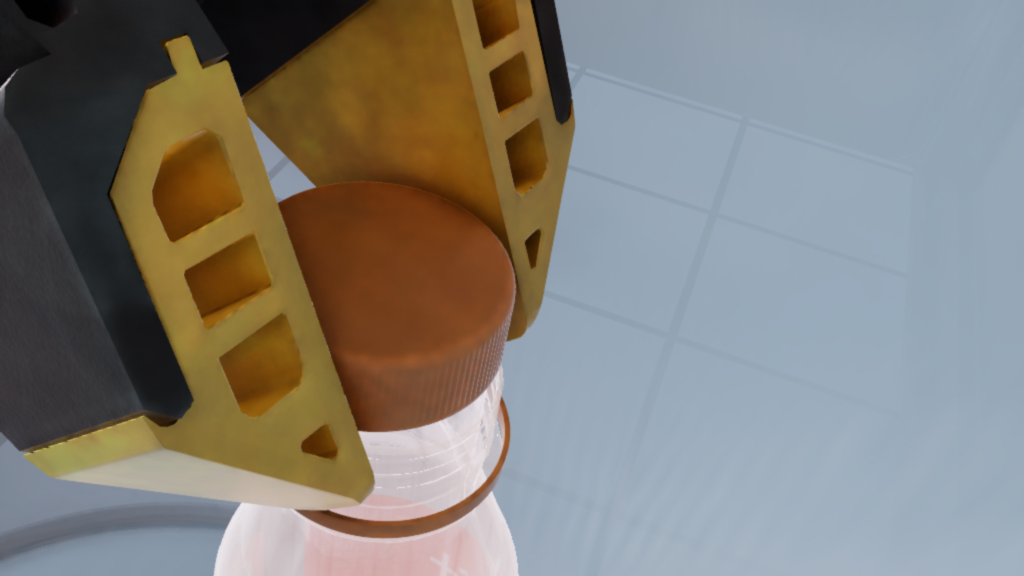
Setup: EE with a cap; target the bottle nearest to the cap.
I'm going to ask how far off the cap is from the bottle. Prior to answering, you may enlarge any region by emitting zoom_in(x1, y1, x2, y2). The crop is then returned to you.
zoom_in(170, 96, 650, 576)
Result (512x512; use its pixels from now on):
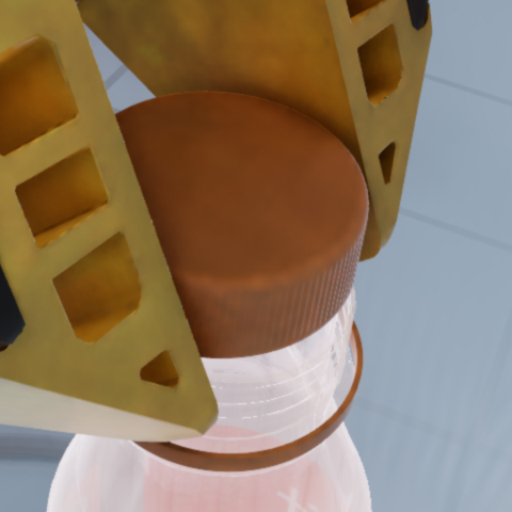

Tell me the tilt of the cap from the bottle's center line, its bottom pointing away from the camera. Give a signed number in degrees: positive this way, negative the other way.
1

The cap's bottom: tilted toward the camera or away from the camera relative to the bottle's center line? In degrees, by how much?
1° away

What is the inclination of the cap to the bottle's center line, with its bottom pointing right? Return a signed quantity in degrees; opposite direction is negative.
-1

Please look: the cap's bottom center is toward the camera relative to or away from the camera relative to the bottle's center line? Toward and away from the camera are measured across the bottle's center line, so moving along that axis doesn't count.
Away

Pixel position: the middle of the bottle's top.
(235, 287)

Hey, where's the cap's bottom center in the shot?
(215, 247)

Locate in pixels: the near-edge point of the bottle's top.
(227, 385)

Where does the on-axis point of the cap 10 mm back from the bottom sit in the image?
(221, 195)

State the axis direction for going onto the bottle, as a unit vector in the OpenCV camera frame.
[-0.15, 0.74, 0.65]

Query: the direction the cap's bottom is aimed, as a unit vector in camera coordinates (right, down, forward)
[-0.17, 0.73, 0.66]

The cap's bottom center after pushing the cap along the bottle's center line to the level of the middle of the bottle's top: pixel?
(214, 264)

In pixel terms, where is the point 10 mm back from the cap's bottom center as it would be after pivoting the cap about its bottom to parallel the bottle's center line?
(219, 194)
